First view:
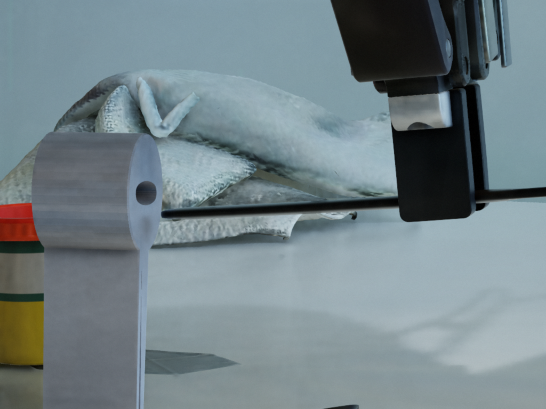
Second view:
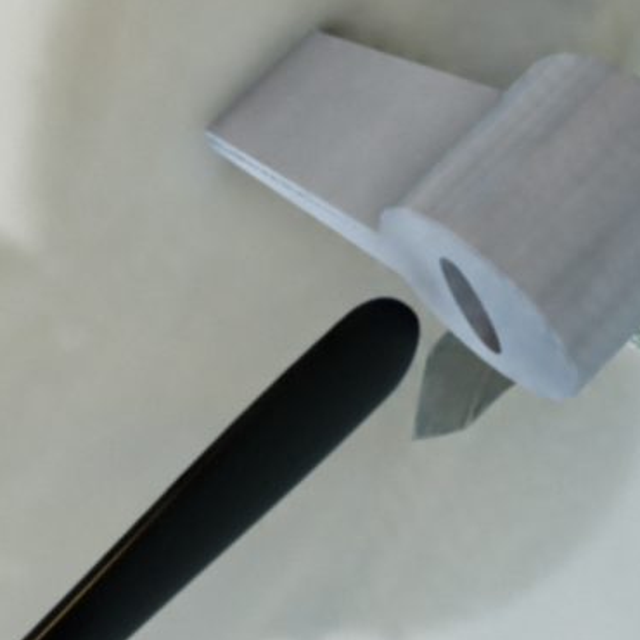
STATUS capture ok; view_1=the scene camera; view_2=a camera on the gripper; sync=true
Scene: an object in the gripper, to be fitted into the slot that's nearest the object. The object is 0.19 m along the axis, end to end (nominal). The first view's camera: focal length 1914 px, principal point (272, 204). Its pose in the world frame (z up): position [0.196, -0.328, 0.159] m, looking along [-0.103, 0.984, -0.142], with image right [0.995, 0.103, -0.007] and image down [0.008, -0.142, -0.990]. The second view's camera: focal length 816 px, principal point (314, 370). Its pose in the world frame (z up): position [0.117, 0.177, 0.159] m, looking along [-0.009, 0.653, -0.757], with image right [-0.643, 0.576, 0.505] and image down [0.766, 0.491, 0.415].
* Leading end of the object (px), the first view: (163, 214)
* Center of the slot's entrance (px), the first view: (146, 193)
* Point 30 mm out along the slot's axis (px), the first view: (238, 195)
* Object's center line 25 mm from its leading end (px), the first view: (237, 209)
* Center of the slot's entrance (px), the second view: (471, 308)
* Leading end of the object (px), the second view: (413, 316)
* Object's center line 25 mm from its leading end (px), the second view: (293, 431)
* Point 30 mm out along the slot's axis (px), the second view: (324, 457)
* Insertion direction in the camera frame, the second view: [0.71, -0.70, 0.09]
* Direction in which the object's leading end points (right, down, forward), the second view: [0.71, -0.67, 0.24]
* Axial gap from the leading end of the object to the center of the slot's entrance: 5.8 mm
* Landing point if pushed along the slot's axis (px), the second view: (440, 288)
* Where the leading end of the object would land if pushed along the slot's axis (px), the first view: (145, 214)
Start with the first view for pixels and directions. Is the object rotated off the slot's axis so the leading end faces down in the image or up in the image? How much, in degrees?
5° down
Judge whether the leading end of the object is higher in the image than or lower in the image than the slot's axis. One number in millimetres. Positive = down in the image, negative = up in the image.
6.6
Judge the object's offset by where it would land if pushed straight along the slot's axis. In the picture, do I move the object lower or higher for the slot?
Move it higher in the picture.
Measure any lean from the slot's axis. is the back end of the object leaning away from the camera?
no
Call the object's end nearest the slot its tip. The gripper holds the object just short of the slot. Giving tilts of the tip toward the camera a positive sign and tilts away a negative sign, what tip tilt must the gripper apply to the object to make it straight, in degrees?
+8°
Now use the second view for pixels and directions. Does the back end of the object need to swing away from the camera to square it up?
Yes
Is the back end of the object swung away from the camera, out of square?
No
